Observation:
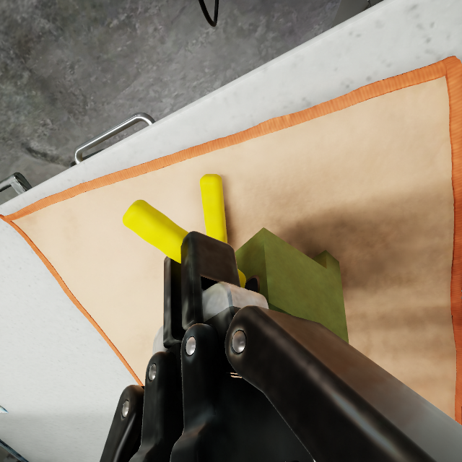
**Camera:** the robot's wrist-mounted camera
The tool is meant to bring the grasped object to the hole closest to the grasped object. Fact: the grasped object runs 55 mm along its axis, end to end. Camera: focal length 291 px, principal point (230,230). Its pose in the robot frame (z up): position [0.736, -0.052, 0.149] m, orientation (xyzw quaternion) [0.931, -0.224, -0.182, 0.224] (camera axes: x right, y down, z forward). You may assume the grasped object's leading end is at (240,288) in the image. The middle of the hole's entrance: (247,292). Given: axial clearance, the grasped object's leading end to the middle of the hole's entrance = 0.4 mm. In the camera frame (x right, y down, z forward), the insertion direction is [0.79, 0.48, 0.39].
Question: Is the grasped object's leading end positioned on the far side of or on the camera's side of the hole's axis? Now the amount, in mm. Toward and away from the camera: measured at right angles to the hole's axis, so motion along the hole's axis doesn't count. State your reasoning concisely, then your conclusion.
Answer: Leading end at (240,288), hole at (247,292)
Gap along the axis ≈ 0.4 mm
Pushed straight in, it lands at (240,289)
Its miss has a component of 7.5 px away from the camera
Scale that way ≈ 1.25 px/mm
Offset = 7.5 / 1.25 = 6.0 mm
Answer: Far side, 6.0 mm
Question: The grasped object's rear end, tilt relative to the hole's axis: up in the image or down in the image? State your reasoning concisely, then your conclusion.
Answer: Leading end at (240,288)
50 mm back along its center line: (139,217)
If it were straight, that would be at (131,231)
The difference has a component of 17.3 px up in the image
At about 2.76 px/mm, that's 17.3 / 2.76 = 6.3 mm
Its rear end leans asin(6.3 / 50) = 7° that way, so its leading end points down in the image
Answer: Up
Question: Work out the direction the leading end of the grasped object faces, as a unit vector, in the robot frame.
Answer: [0.33, -0.94, -0.09]
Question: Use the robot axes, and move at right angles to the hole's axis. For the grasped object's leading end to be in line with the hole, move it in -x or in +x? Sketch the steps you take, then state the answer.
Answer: Move down in the image ≈ -0.2 mm, along [-0.61, -0.42, 0.68]
Move away from the camera ≈ -6.0 mm, along [-0.73, -0.05, -0.68]
x: -0.2 × -0.61 + -6.0 × -0.73 = 4.5 mm
Answer: +x
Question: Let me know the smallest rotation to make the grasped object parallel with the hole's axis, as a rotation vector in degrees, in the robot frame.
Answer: [10, 3, 0]
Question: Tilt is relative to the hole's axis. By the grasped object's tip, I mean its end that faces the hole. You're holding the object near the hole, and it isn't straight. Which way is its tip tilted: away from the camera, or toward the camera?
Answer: toward
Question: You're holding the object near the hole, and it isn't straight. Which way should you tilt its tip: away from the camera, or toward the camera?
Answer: away
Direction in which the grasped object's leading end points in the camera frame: [0.77, 0.59, 0.24]
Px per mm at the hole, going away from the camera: 1.3
